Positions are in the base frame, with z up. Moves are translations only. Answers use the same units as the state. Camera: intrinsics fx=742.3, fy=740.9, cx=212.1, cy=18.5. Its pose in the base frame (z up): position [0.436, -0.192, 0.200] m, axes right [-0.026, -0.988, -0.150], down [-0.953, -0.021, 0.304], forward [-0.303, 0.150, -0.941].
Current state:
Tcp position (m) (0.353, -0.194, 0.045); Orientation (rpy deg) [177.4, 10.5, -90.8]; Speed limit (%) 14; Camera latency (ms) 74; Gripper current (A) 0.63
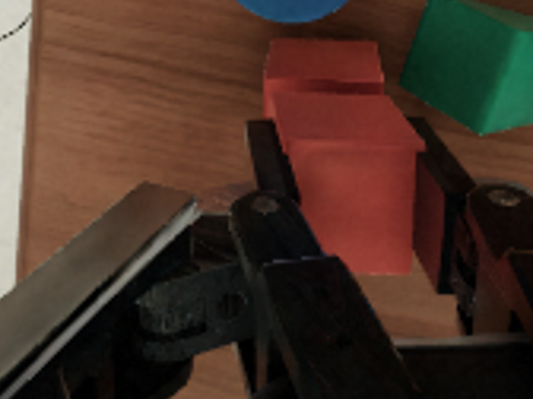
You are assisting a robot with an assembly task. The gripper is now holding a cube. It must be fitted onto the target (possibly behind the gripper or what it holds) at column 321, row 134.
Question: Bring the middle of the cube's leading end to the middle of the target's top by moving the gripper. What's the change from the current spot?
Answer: (0.001, 0.001, -0.006)

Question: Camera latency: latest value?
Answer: 74 ms
